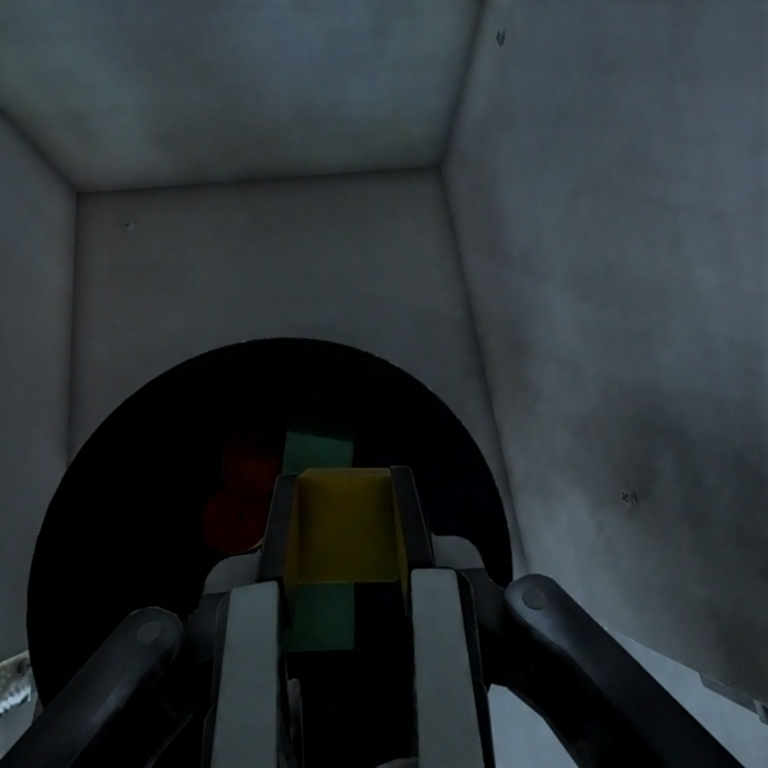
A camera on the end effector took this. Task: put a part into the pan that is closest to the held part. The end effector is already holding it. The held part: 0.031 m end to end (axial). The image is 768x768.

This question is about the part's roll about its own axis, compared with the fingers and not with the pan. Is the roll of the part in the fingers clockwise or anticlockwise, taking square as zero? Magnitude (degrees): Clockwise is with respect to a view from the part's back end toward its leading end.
clockwise, 4°
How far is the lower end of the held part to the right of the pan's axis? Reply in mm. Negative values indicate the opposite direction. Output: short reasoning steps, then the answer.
Leading end at [347, 510], pan at [280, 558]
Gap along the axis ≈ 2.6 mm
Pushed straight in, it lands at [347, 510]
Its miss has a component of 65.9 px to the right
Scale that way ≈ 2.71 px/mm
Offset = 65.9 / 2.71 = 24.3 mm
So: 24.3
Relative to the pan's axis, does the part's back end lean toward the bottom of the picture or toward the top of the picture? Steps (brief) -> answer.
Leading end at [347, 510]
30 mm back along its center line: [347, 528]
If it were straight, that would be at [346, 511]
The difference has a component of 16.5 px toward the bottom of the picture
At about 3.42 px/mm, that's 16.5 / 3.42 = 4.8 mm
Its back end leans asin(4.8 / 30) = 9° that way, so its leading end points toward the top of the picture
So: down
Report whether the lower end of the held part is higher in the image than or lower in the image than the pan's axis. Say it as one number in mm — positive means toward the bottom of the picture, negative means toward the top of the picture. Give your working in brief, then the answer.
Leading end at [347, 510], pan at [280, 558]
Gap along the axis ≈ 2.6 mm
Pushed straight in, it lands at [347, 510]
Its miss has a component of 48.0 px toward the top of the picture
Scale that way ≈ 2.84 px/mm
Offset = 48.0 / 2.84 = 16.9 mm
So: -16.9
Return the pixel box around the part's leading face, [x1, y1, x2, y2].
[304, 467, 389, 554]
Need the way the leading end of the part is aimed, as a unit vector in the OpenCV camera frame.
[-0.08, 0.11, 0.99]
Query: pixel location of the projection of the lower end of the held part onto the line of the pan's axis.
[278, 559]
